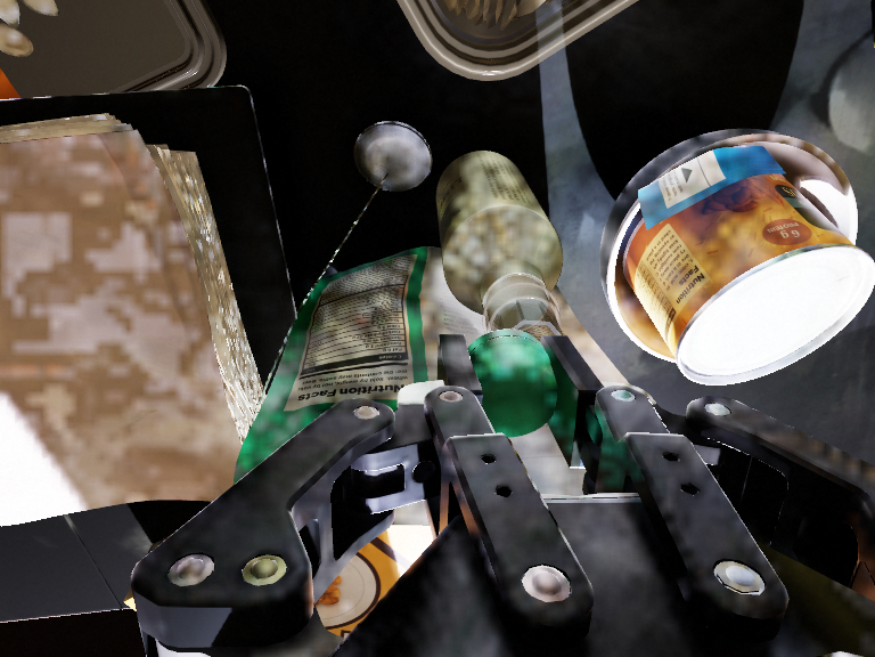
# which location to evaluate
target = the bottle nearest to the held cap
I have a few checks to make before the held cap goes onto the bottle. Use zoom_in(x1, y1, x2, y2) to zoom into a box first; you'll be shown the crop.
zoom_in(390, 250, 600, 460)
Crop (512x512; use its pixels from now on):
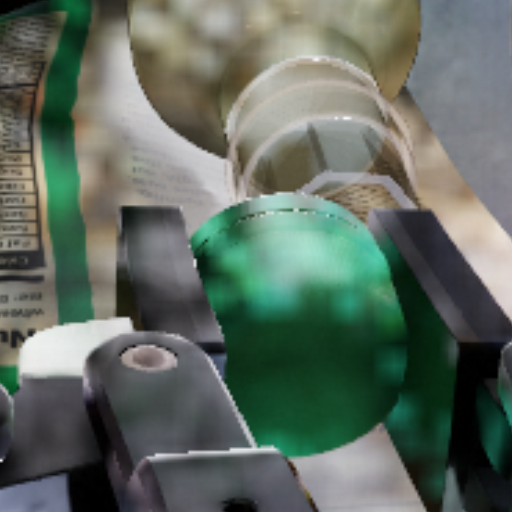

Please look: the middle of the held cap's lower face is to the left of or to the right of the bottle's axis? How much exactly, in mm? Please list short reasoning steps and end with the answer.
Leading end at (275, 280), bottle at (344, 241)
Gap along the axis ≈ 9.5 mm
Pushed straight on, it lands at (265, 238)
Its miss has a component of 74.4 px to the left
Scale that way ≈ 8.07 px/mm
Offset = 74.4 / 8.07 = 9.2 mm
=> 9.2 mm left

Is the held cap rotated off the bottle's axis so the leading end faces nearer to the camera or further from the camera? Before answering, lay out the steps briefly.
If it were straight, the held cap would be seen about 34° from end-on
It's seen about 39° from end-on
Its back end leans 39 - 34 = 5° further from the camera, so its leading end points nearer to the camera
=> nearer

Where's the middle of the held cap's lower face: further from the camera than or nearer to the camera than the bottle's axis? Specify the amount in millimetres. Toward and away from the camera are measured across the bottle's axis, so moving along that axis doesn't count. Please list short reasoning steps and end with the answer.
Leading end at (275, 280), bottle at (344, 241)
Gap along the axis ≈ 9.5 mm
Pushed straight on, it lands at (265, 238)
Its miss has a component of 24.1 px nearer to the camera
Scale that way ≈ 6.79 px/mm
Offset = 24.1 / 6.79 = 3.5 mm
=> 3.5 mm nearer
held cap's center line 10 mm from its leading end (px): (289, 334)
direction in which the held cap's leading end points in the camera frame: [-0.06, -0.56, 0.83]
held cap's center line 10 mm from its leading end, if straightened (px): (287, 328)
